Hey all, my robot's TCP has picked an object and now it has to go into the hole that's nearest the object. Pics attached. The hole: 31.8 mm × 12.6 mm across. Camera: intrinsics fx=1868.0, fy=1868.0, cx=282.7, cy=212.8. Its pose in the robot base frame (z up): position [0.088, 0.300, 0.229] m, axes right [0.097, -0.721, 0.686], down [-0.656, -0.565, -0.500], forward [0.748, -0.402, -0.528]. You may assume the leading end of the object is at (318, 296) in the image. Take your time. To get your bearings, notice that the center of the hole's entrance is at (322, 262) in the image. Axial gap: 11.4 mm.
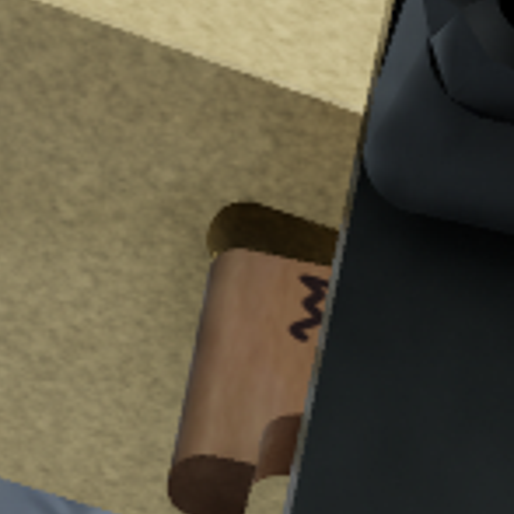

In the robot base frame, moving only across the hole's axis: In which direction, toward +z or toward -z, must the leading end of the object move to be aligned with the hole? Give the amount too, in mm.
-z, 3.7 mm

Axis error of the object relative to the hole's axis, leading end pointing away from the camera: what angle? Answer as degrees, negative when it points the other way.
8

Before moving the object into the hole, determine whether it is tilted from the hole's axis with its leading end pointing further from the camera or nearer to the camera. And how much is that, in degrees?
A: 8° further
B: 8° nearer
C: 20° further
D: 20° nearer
A

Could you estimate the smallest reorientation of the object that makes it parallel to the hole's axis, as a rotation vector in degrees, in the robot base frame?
[0, -6, 5]

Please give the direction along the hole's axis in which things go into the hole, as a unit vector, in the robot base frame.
[1.00, 0.00, 0.00]

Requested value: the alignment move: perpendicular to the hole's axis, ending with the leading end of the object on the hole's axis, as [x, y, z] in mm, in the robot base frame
[0.0, -2.9, -3.7]

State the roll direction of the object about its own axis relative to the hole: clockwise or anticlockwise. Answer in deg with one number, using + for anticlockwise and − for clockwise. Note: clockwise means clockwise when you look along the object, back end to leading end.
9

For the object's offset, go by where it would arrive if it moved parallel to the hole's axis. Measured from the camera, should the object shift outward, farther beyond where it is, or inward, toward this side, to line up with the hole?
Outward

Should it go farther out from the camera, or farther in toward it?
Farther out from the camera, 4.7 mm.

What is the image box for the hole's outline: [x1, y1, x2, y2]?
[207, 201, 437, 320]

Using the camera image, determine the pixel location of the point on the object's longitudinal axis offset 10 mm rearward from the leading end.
(313, 344)

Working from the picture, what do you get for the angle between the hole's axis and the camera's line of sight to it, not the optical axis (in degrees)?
43°

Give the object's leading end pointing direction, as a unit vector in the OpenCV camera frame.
[0.08, -0.55, 0.83]

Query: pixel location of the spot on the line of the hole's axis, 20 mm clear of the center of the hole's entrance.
(309, 369)

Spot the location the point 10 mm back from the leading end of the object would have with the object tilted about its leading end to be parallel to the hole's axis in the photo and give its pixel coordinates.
(312, 352)

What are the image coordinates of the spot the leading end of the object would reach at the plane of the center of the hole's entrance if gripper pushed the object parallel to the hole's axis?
(325, 236)
